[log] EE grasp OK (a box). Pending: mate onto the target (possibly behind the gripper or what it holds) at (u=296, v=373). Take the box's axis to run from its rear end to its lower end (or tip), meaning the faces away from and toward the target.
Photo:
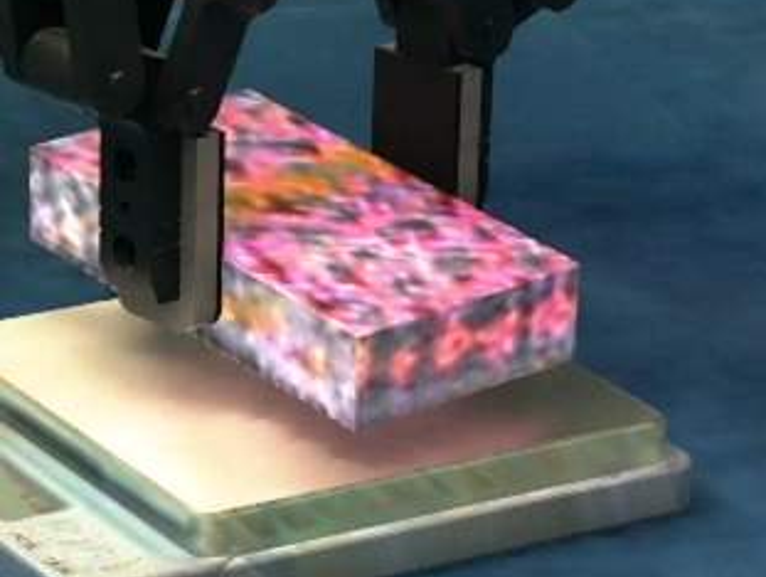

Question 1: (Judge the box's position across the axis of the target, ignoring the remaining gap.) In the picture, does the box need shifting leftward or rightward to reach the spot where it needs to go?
It needs shifting rightward.
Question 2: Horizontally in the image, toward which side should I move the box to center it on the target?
The right.
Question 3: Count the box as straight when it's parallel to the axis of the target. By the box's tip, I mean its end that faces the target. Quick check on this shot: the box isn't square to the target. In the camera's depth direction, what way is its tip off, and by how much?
Away from the camera, 4°
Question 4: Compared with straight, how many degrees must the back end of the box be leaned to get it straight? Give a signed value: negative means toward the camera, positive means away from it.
+4°
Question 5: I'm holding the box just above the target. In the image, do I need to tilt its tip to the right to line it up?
Yes
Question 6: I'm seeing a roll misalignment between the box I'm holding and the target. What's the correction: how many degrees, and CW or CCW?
12° CW
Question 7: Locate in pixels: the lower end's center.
[293, 298]
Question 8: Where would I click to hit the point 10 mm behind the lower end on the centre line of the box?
[299, 248]
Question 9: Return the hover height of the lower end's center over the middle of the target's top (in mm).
13.1 mm
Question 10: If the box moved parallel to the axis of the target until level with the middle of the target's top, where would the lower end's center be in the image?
[292, 364]
